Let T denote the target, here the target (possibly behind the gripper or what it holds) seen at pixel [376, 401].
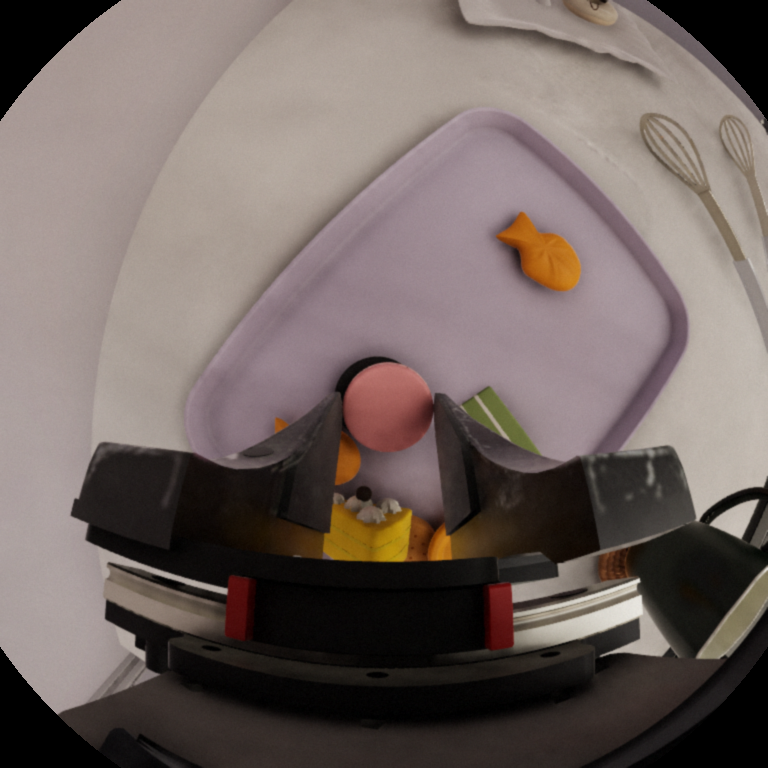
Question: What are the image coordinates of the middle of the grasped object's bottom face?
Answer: (388, 404)
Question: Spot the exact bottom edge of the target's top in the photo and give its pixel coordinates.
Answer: (377, 443)
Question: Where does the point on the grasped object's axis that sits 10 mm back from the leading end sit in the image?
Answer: (387, 410)
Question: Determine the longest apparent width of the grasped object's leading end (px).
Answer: 86 px
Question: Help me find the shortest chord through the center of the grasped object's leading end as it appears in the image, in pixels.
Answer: 82 px
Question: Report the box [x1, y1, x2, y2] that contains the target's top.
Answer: [333, 356, 420, 443]
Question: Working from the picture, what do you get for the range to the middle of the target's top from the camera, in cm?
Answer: 16.9 cm
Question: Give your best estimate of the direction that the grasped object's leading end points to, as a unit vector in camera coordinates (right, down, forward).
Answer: [0.03, -0.20, 0.98]
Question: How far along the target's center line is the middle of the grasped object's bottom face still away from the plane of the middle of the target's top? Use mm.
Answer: Can't tell exactly from nearly end-on: roughly 2 to 20 mm. A look from the side would settle it.
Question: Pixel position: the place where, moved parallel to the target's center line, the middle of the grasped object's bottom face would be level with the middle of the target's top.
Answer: (388, 403)
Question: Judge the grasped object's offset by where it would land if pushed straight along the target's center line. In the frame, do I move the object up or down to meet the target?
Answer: up
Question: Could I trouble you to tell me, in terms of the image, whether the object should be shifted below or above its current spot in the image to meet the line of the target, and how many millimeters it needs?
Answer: Above, 1 mm
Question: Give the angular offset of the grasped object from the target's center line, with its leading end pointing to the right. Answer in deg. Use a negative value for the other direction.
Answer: -1
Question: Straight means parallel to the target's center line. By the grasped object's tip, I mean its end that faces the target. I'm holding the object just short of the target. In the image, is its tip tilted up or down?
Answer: Up
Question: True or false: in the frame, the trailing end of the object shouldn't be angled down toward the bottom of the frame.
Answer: True
